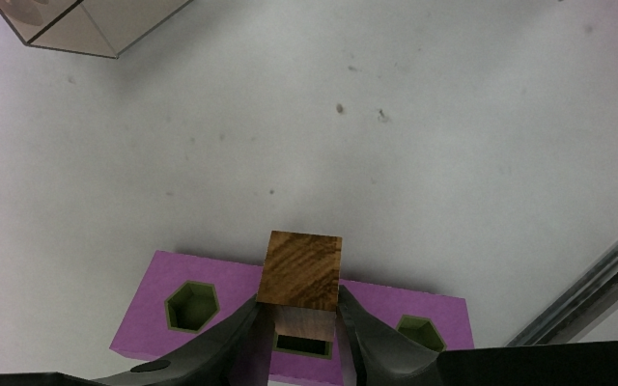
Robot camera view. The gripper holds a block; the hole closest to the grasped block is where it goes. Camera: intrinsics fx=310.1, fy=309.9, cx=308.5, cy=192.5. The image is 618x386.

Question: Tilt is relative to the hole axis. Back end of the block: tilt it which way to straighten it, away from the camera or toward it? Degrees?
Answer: Away from the camera, 5°

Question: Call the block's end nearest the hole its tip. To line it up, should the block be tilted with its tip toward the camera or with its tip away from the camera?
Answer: Tilt it 5° with its tip toward the camera.

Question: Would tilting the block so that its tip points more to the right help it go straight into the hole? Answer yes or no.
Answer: no

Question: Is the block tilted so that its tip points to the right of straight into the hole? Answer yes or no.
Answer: yes

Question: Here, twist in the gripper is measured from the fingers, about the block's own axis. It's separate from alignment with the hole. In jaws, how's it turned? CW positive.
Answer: +9°
